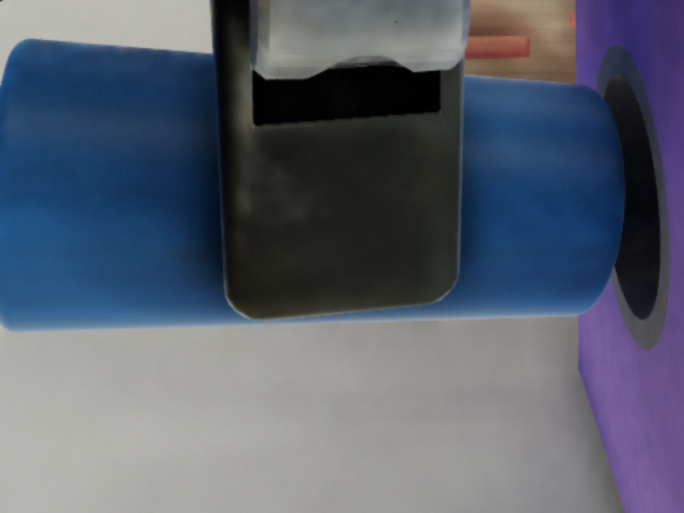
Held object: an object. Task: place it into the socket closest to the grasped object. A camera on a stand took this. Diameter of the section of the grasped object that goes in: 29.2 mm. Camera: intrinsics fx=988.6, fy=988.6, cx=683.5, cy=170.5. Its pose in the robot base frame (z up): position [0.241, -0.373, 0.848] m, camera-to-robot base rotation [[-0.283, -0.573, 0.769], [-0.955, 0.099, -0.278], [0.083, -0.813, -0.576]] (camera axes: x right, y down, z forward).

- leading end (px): (581, 199)
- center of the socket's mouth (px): (626, 197)
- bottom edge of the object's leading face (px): (579, 315)
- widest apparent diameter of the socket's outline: 246 px
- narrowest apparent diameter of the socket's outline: 55 px
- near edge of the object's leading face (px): (628, 197)
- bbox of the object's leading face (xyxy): [543, 85, 628, 315]
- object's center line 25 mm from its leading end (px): (378, 193)
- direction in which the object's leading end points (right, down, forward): [0.89, 0.04, 0.46]
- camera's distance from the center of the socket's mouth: 12.7 cm
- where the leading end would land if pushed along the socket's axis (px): (626, 194)
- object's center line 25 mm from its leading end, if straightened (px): (376, 222)
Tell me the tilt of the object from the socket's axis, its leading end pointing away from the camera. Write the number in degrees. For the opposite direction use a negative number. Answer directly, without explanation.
+11
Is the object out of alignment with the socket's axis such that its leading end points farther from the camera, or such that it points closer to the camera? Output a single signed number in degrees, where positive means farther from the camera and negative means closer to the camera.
+11
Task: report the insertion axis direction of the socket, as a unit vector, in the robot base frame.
[0.00, -1.00, 0.00]
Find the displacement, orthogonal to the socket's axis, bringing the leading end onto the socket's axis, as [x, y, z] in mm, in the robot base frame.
[-0.2, 0.0, -0.2]
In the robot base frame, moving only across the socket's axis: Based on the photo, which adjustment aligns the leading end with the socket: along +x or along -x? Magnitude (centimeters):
0.02 cm -x
